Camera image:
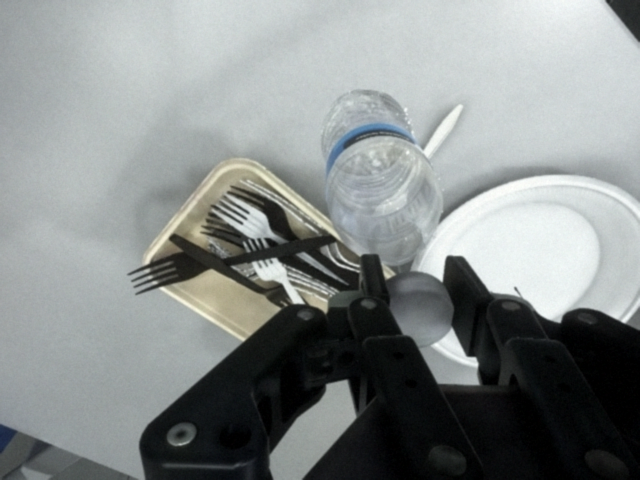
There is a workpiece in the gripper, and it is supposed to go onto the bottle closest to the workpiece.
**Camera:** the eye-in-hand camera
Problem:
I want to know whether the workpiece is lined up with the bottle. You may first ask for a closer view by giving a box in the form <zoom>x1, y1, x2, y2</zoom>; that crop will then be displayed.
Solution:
<zoom>320, 190, 480, 350</zoom>
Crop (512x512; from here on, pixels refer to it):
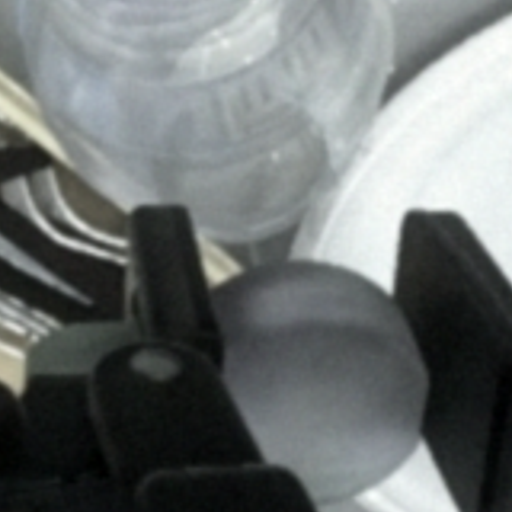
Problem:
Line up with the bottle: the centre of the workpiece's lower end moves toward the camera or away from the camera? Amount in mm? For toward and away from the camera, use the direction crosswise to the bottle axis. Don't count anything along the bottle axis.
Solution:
Toward, 6 mm
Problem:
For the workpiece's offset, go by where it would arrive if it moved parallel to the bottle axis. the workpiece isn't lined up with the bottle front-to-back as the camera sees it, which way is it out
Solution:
back, away from the camera
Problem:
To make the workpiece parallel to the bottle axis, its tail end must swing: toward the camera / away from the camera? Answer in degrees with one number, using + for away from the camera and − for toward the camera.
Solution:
-0.8
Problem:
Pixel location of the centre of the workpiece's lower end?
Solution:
(286, 354)
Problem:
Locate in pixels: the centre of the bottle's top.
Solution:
(248, 202)
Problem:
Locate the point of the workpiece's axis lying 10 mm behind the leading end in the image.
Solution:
(302, 409)
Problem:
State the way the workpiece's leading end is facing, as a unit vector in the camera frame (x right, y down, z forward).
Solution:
[0.00, -0.51, 0.86]
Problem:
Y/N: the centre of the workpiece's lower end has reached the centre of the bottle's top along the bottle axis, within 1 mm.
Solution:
No
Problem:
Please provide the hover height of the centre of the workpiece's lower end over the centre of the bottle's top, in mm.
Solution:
26 mm
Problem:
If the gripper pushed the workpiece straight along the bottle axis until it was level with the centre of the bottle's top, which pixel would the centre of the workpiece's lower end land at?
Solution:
(254, 238)
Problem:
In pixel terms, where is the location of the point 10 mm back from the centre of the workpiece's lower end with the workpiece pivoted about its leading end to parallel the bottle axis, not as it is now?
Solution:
(301, 408)
